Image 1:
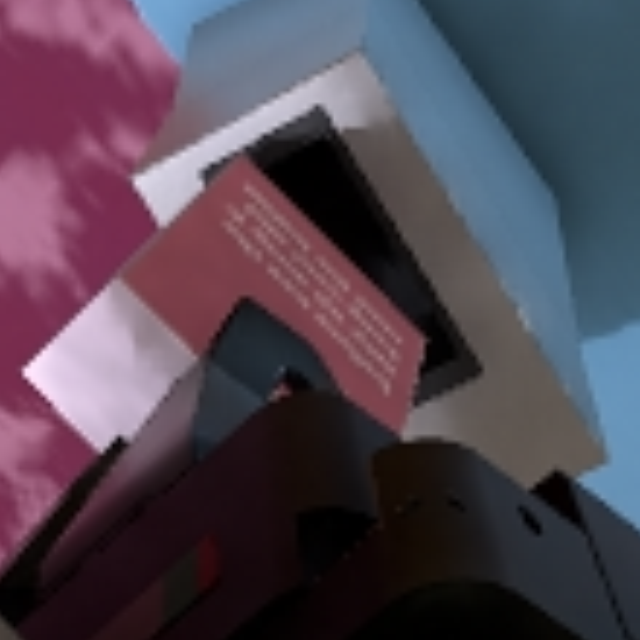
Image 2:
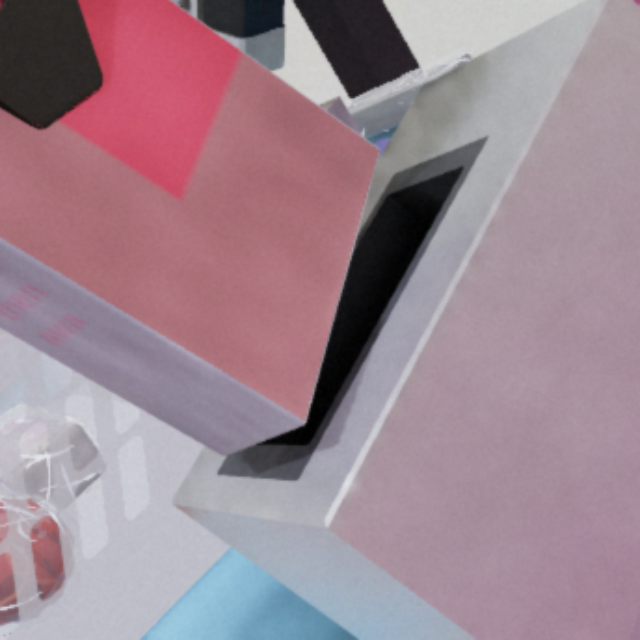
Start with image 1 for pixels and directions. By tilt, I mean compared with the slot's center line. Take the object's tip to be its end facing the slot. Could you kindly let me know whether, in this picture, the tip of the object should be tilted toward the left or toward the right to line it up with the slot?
The tip should be tilted toward the left.
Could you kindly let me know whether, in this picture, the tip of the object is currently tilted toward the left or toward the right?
The tip is tilted toward the right.
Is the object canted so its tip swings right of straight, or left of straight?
Right
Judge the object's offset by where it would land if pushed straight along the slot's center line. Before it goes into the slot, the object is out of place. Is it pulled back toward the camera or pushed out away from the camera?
Pulled back
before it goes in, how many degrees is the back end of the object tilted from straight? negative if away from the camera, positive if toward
+4°
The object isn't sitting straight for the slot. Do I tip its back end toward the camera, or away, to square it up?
Away
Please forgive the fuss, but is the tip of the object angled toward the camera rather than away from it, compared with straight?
No
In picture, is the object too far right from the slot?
No
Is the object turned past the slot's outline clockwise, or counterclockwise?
counterclockwise
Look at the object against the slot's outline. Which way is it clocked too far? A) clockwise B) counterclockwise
B
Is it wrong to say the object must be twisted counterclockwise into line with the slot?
Yes
